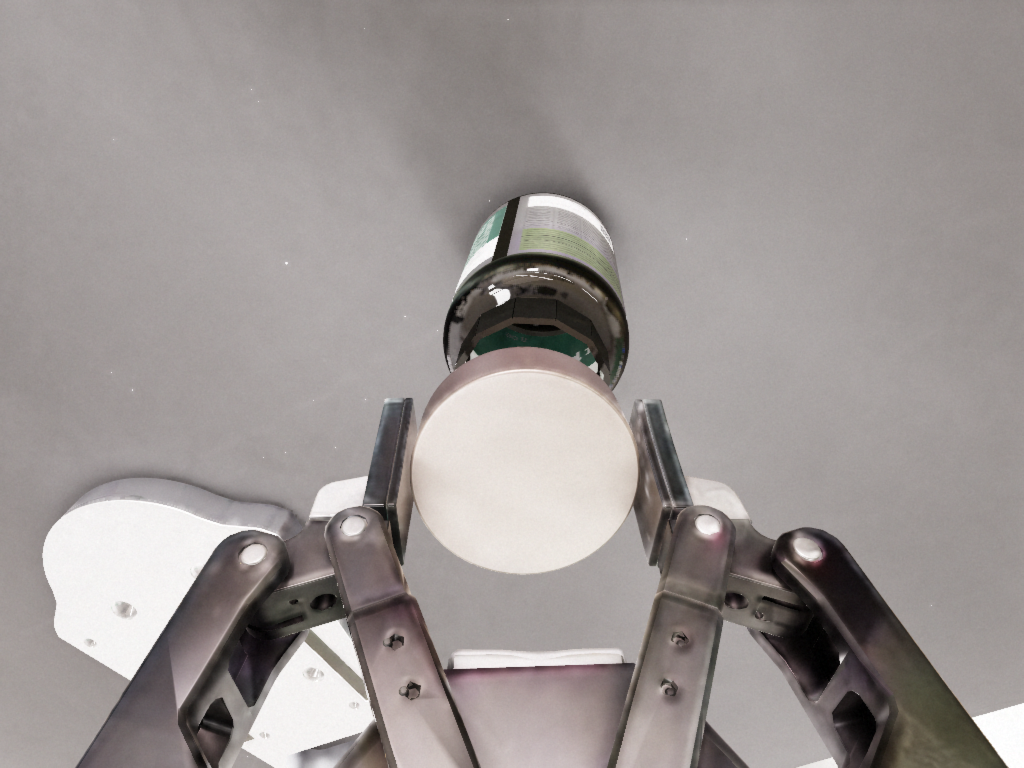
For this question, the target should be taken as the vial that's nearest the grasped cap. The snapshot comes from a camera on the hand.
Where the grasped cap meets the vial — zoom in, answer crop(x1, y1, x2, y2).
crop(300, 230, 690, 620)
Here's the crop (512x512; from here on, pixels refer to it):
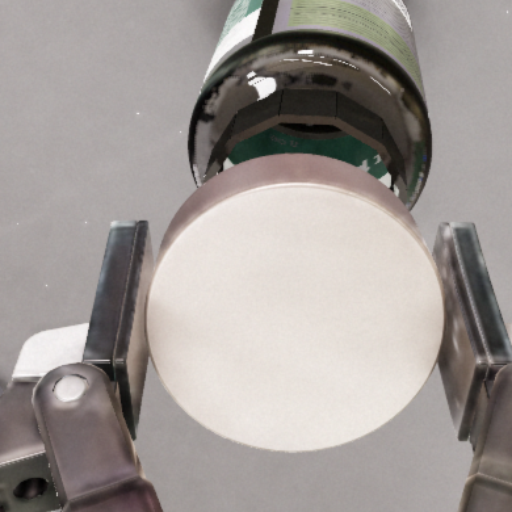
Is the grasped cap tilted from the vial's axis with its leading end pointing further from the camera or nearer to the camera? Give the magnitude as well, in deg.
10° further
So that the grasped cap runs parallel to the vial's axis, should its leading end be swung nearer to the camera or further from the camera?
Nearer
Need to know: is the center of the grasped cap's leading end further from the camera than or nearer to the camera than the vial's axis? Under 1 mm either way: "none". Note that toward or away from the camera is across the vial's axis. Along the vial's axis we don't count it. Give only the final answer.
Nearer
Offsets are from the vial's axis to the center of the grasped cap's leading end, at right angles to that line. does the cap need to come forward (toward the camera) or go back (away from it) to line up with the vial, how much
back, 1.8 mm
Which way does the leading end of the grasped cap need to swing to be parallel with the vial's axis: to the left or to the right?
Right
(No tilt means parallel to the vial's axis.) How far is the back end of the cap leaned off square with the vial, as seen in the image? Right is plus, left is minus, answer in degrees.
4°
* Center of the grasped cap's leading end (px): [292, 283]
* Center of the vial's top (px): [304, 207]
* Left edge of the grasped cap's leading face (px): [155, 274]
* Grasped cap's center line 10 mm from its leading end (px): [294, 306]
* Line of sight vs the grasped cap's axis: 26°
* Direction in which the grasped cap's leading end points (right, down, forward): [-0.02, -0.35, 0.94]
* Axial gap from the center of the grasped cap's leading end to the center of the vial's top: 32.8 mm
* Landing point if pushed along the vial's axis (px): [300, 200]
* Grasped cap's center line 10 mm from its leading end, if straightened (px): [289, 313]
